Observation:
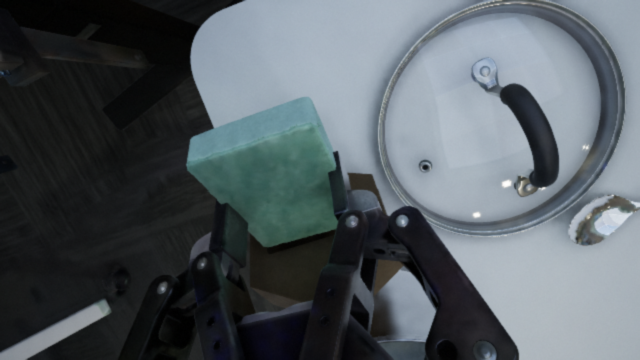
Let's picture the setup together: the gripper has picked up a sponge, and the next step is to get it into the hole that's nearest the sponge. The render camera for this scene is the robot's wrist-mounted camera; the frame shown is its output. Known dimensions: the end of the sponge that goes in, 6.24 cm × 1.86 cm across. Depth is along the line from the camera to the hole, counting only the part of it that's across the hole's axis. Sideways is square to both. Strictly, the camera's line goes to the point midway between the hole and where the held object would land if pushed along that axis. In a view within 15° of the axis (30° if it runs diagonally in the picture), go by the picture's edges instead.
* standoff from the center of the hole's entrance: 5 mm
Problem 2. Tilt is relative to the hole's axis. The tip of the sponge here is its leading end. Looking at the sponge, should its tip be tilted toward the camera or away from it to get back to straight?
toward
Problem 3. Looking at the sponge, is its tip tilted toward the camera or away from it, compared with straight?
away
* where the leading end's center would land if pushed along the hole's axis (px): (314, 229)
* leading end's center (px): (311, 225)
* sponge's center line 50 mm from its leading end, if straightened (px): (275, 174)
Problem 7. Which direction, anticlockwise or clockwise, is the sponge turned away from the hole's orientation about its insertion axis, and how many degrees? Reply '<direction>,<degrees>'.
clockwise,2
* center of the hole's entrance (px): (313, 227)
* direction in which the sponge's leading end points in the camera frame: [0.32, 0.59, 0.74]
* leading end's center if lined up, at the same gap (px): (310, 223)
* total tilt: 2 degrees
